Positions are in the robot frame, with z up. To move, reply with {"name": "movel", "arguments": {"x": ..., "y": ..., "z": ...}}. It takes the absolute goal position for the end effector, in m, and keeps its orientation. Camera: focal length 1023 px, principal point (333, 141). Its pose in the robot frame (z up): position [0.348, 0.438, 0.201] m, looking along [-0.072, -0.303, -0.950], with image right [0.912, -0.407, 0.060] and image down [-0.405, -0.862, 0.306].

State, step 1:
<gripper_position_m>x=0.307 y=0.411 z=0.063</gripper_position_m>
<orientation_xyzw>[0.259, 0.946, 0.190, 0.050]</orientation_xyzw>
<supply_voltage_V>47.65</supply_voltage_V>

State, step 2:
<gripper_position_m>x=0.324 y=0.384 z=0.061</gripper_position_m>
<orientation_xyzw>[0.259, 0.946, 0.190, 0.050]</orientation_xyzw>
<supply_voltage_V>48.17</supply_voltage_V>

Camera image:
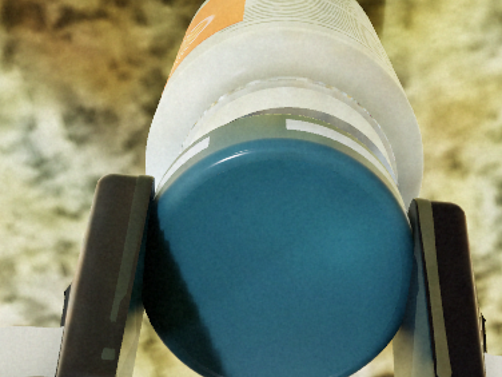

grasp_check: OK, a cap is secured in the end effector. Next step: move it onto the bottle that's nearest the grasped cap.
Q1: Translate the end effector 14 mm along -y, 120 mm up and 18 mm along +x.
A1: {"name": "movel", "arguments": {"x": 0.342, "y": 0.370, "z": 0.181}}
